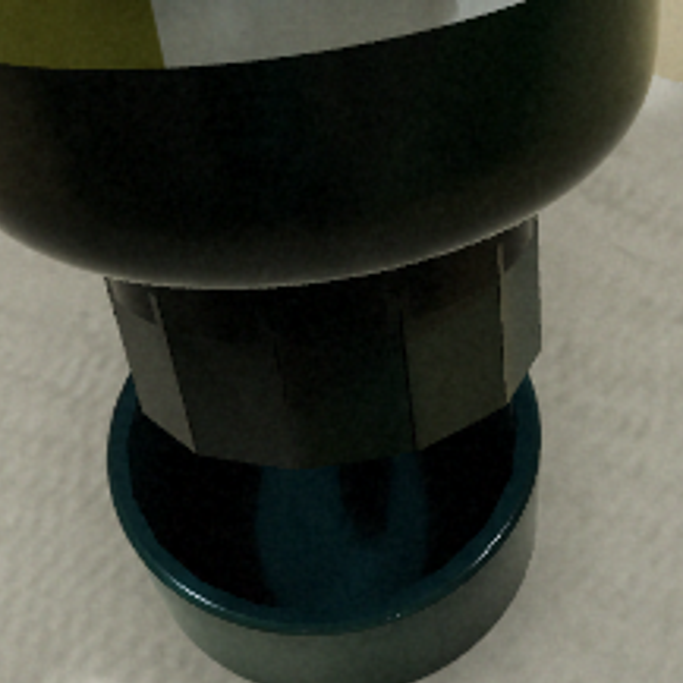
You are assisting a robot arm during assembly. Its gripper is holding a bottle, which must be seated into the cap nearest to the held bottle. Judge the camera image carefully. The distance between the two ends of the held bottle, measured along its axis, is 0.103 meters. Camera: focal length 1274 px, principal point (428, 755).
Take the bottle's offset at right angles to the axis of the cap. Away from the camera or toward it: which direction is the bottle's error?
Away from the camera.
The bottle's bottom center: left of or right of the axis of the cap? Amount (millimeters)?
3 mm right
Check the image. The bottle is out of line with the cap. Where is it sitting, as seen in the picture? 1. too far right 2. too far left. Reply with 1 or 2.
1
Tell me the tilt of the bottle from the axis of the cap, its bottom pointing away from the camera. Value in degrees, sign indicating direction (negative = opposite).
-25
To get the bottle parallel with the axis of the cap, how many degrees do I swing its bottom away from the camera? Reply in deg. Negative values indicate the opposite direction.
25
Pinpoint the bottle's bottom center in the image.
(338, 354)
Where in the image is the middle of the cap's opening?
(321, 433)
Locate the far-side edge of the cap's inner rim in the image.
(287, 276)
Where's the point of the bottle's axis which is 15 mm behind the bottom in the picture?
(309, 167)
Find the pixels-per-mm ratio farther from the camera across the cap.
9.7
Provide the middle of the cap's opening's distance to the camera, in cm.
11.6 cm
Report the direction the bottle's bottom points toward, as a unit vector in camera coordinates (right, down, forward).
[0.09, 0.69, 0.72]
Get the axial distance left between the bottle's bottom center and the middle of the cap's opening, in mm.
9
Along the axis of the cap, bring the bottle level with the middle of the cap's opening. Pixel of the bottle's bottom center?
(350, 416)
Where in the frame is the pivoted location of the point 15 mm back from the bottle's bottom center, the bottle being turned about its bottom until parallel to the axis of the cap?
(311, 222)
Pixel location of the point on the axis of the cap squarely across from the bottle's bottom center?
(306, 372)
